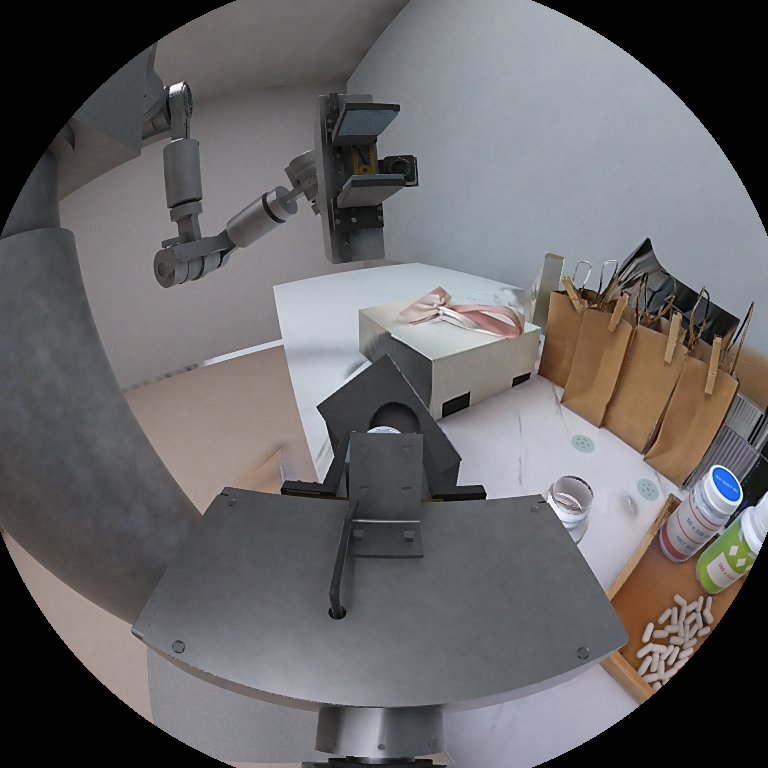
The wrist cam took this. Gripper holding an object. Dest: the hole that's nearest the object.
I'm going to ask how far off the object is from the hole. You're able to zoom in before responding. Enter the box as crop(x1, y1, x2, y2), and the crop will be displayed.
crop(320, 390, 460, 530)
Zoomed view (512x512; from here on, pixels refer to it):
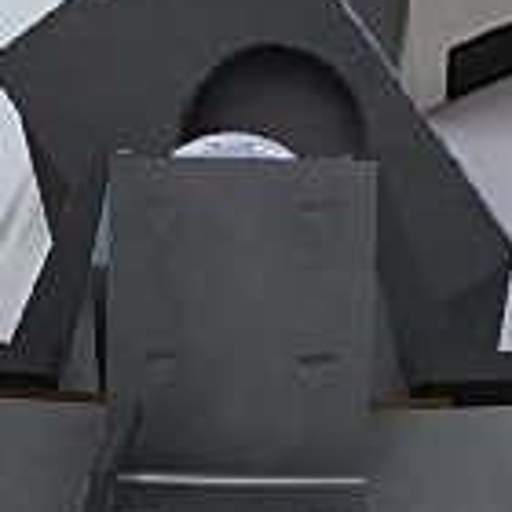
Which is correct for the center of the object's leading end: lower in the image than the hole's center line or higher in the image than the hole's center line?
Lower
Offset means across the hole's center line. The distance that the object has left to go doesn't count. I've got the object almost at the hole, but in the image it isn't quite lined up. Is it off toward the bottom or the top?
bottom
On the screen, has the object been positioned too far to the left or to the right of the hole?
It has been positioned too far to the left.
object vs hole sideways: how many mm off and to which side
5 mm, left
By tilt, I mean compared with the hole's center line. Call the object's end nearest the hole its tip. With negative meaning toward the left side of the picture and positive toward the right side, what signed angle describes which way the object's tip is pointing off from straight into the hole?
-11°
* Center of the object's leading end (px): [232, 227]
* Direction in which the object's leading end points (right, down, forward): [-0.01, 0.00, 1.00]
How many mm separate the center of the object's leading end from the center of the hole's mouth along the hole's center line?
Unclear when looking along the axis: roughly 3 to 26 mm. A look from the side would help.
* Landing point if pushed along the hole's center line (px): [246, 210]
